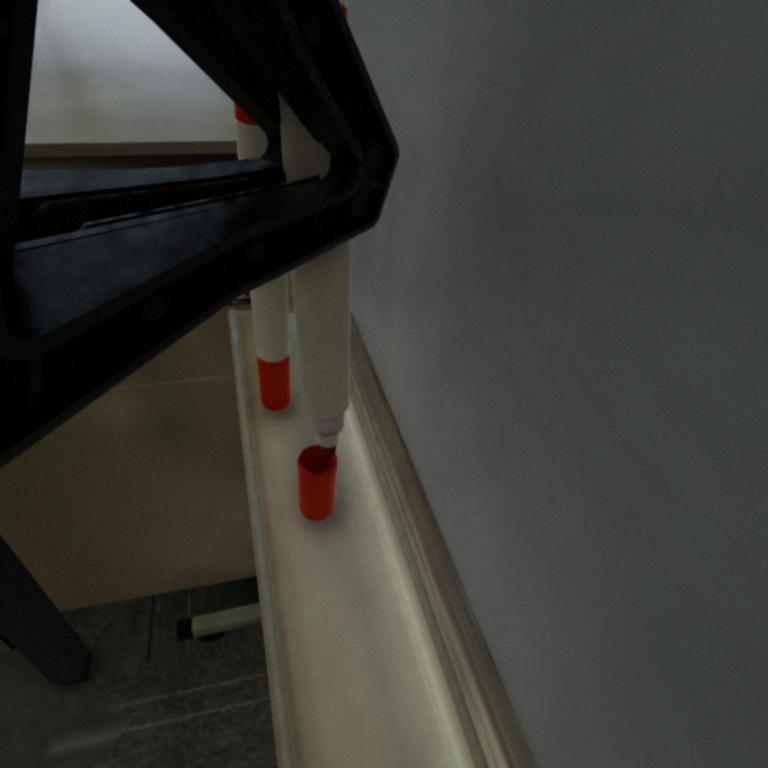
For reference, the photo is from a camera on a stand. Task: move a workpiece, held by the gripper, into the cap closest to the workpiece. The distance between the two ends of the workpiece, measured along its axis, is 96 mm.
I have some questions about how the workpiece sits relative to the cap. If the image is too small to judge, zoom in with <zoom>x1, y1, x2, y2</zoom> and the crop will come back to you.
<zoom>250, 380, 400, 530</zoom>
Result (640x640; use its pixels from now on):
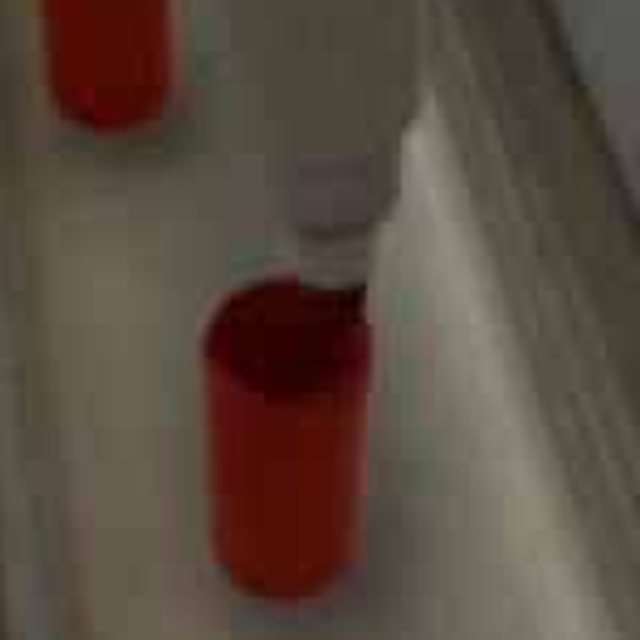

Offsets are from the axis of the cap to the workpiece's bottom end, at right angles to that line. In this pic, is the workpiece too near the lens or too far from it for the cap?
Too near

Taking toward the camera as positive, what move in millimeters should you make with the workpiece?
-3.1 mm

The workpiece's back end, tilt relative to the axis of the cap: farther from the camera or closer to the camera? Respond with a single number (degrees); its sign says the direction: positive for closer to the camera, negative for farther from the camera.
0

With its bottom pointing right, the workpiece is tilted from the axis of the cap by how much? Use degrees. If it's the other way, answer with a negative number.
1

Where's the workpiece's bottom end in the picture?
(335, 337)

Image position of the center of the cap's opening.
(287, 339)

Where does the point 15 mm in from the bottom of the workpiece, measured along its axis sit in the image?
(328, 165)

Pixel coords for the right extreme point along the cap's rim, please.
(359, 336)

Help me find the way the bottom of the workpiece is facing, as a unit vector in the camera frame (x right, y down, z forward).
[-0.04, 0.74, 0.67]

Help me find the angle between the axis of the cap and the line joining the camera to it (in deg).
40

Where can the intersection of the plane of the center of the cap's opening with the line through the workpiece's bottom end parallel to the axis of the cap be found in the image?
(336, 376)

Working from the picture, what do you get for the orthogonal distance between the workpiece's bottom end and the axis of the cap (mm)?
4.3
